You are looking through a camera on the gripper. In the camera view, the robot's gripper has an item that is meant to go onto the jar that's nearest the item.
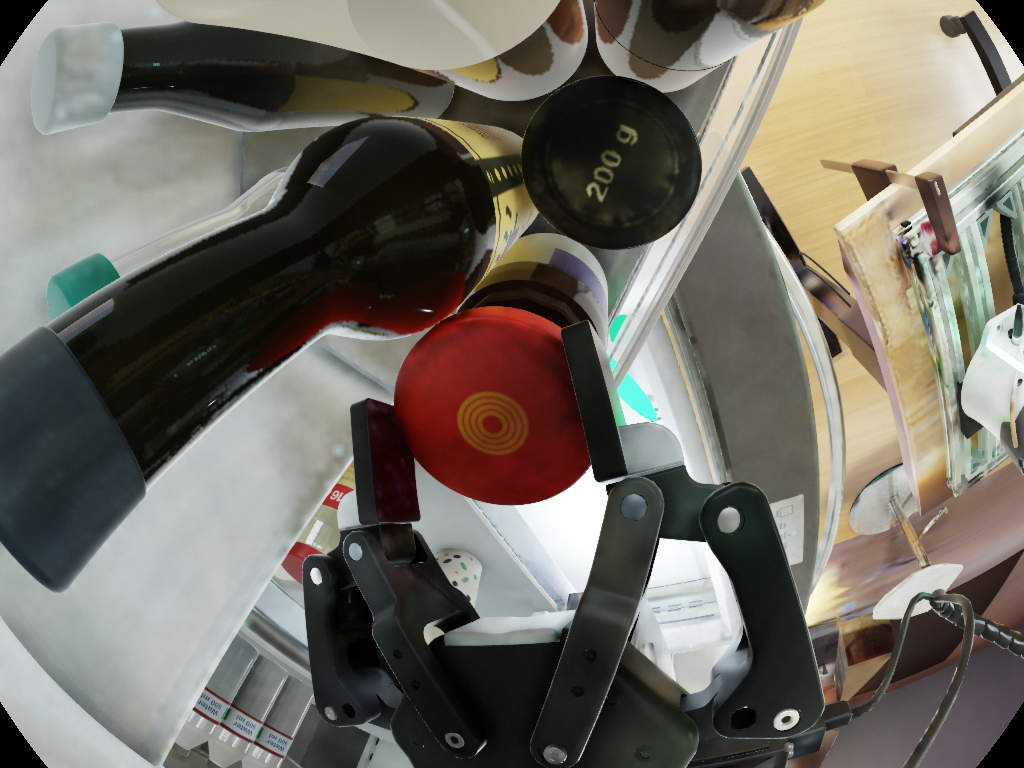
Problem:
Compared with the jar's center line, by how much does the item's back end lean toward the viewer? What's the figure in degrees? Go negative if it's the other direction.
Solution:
7

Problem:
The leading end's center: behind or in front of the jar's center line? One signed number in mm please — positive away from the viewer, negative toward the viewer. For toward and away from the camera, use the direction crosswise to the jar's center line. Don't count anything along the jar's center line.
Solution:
-5.6
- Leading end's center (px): (500, 406)
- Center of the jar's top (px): (519, 363)
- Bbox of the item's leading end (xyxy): [405, 305, 605, 487]
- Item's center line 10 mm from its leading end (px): (493, 422)
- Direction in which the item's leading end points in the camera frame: [0.19, -0.42, 0.89]
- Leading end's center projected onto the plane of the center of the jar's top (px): (524, 351)
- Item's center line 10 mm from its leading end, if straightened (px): (492, 426)
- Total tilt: 7°
